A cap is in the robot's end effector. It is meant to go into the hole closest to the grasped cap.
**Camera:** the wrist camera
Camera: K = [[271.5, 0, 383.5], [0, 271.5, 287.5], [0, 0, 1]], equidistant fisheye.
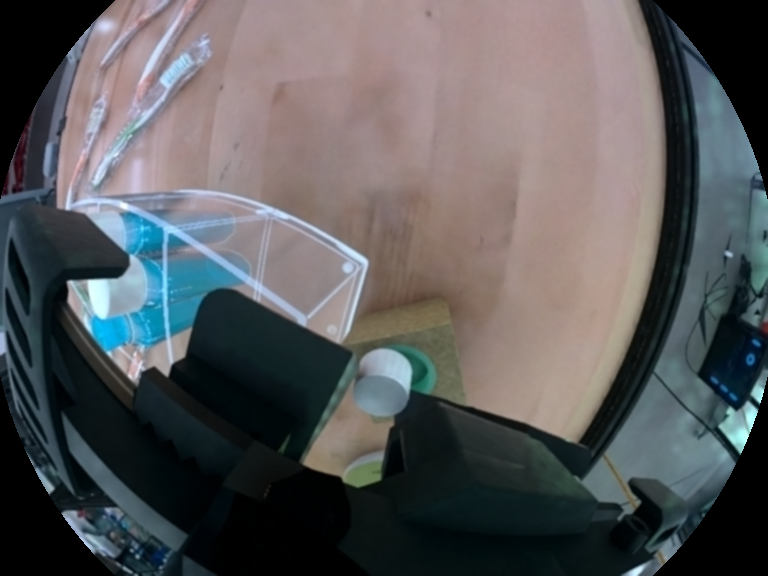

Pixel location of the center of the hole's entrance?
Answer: (398, 377)
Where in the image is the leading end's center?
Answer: (385, 370)
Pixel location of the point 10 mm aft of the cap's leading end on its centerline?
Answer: (382, 384)
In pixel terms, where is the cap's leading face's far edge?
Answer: (381, 390)
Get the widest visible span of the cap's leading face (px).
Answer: 52
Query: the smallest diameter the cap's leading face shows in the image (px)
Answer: 42
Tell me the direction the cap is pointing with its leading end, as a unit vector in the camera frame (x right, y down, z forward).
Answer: [0.12, -0.31, 0.94]
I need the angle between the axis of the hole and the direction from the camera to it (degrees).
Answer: 35
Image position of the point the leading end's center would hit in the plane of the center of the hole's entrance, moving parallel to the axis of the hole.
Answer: (386, 365)
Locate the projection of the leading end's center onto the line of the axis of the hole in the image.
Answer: (397, 383)
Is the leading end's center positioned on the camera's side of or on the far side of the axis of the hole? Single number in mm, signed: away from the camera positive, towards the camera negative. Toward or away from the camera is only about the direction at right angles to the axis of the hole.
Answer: -5
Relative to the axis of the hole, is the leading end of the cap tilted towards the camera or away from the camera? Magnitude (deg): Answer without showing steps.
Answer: 1° towards
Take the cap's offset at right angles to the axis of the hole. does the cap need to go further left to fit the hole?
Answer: no
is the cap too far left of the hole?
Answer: yes
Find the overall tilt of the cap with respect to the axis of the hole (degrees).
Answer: 2
